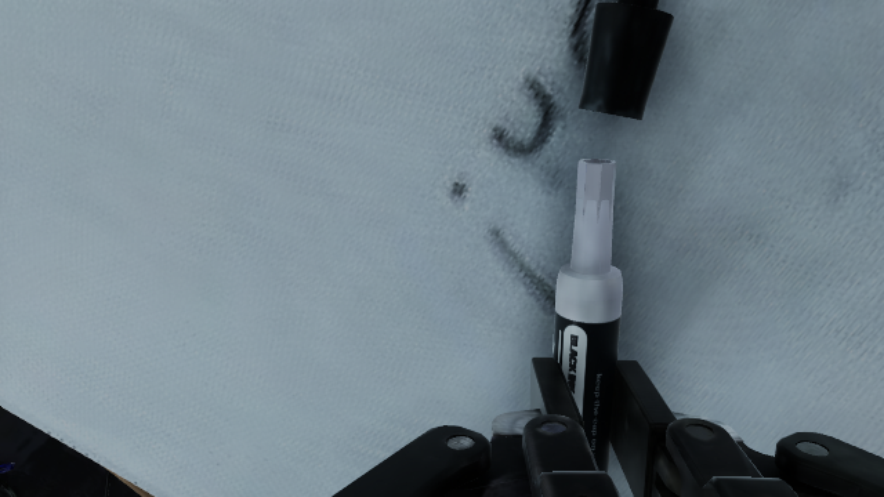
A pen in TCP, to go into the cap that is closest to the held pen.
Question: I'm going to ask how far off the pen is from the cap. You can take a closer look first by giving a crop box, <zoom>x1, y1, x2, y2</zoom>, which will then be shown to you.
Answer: <zoom>420, 40, 660, 280</zoom>
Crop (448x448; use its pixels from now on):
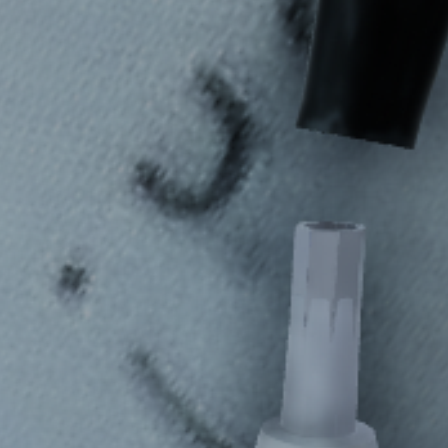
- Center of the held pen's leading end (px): (330, 226)
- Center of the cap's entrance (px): (353, 138)
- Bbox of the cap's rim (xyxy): [314, 130, 393, 146]
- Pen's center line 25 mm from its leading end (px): (318, 411)
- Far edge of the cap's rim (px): (353, 138)
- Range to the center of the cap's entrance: 15.9 cm
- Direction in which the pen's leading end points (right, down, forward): [-0.01, -0.96, -0.28]
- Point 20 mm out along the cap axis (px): (316, 289)
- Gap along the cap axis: 11.3 mm
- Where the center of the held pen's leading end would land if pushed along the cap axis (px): (352, 138)
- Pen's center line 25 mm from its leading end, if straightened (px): (285, 410)
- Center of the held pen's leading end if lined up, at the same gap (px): (332, 224)

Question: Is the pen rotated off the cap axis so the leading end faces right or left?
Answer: Left

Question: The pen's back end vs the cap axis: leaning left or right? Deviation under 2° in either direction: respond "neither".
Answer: Right
